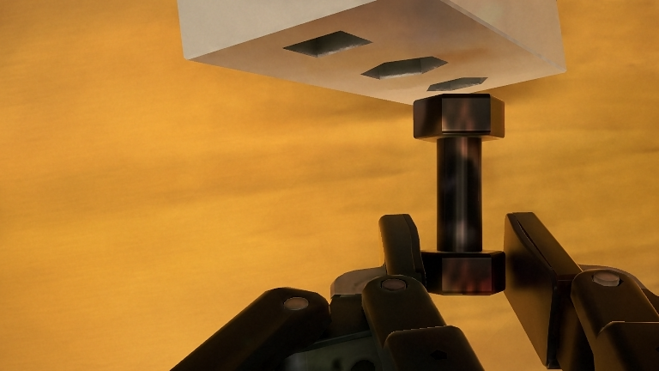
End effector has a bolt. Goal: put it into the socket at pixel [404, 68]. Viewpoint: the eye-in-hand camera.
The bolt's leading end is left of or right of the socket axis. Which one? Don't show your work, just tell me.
Right
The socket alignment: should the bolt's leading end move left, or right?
Left
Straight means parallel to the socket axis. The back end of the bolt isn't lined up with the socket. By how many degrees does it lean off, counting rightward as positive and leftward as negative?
-8°
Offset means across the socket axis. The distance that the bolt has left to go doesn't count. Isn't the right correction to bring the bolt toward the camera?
No
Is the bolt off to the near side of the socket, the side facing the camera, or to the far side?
near
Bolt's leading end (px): (458, 97)
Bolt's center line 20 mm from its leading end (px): (459, 177)
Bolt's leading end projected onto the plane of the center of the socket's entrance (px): (453, 55)
